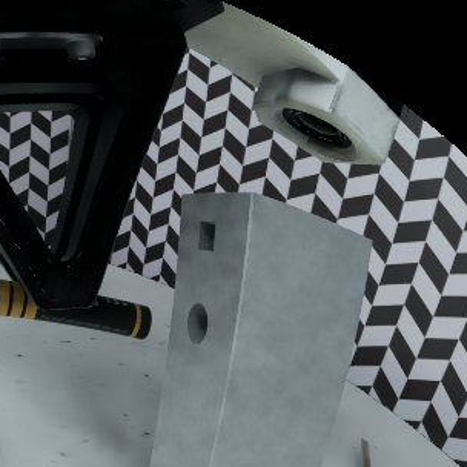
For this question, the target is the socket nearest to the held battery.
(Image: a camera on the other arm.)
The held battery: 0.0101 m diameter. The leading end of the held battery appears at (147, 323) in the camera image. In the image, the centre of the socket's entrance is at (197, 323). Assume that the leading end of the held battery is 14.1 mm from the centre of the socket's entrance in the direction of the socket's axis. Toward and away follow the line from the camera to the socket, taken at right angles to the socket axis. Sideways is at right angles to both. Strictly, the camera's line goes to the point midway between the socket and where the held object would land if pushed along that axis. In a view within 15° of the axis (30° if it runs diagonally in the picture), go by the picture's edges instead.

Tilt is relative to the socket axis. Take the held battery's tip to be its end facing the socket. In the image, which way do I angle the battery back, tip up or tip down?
Tip up
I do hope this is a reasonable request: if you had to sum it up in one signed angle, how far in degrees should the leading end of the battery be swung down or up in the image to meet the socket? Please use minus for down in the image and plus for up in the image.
+5°
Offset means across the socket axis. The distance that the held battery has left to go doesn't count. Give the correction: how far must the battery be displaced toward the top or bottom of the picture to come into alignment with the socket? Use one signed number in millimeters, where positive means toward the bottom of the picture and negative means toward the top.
-2.6 mm
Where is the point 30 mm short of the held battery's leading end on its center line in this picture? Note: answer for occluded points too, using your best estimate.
(36, 302)
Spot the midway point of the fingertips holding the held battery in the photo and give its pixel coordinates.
(58, 302)
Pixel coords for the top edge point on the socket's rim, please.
(198, 303)
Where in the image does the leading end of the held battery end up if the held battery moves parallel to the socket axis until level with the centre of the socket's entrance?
(194, 332)
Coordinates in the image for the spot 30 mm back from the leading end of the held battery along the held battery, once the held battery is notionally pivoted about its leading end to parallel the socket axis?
(36, 312)
